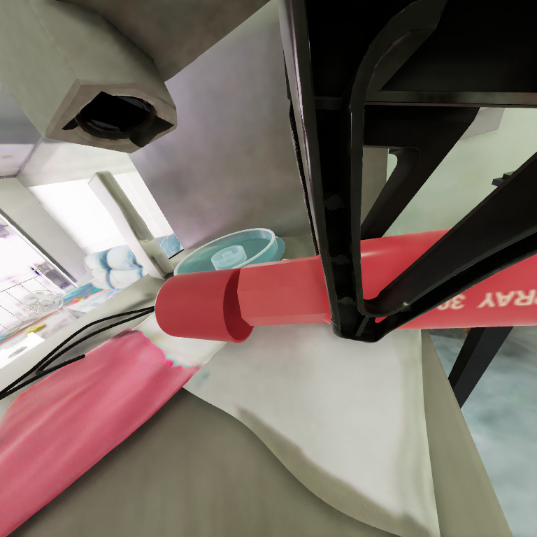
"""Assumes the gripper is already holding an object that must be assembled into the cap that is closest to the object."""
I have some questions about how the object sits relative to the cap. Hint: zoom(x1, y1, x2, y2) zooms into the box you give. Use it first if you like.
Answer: zoom(130, 110, 410, 390)
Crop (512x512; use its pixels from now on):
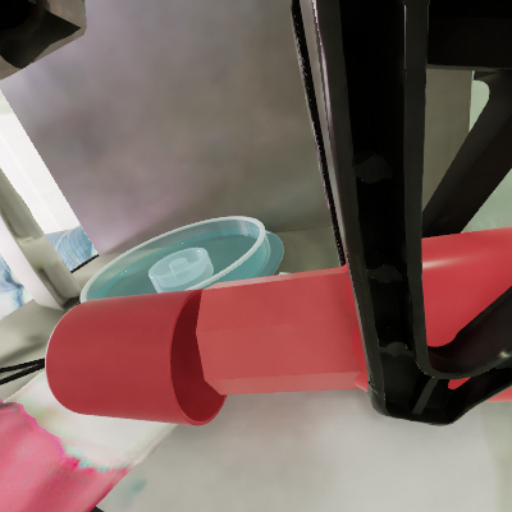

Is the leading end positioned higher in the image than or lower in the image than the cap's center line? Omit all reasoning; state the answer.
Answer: Higher

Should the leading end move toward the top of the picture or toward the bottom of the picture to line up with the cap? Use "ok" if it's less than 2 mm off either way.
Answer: Down

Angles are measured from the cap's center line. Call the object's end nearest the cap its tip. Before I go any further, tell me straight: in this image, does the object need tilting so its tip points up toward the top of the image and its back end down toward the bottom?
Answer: Yes

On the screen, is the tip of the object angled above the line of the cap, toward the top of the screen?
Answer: No

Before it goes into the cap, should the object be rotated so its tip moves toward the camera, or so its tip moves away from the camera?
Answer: It should be rotated so its tip moves away from the camera.

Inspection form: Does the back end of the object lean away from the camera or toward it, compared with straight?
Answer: The back end leans 7° away from the camera.
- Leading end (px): (218, 336)
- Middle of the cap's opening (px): (207, 354)
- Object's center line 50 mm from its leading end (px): (431, 317)
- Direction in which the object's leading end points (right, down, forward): [-0.97, 0.11, 0.21]
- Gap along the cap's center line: 3 mm
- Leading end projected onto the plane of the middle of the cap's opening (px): (207, 336)
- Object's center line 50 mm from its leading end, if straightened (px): (442, 330)
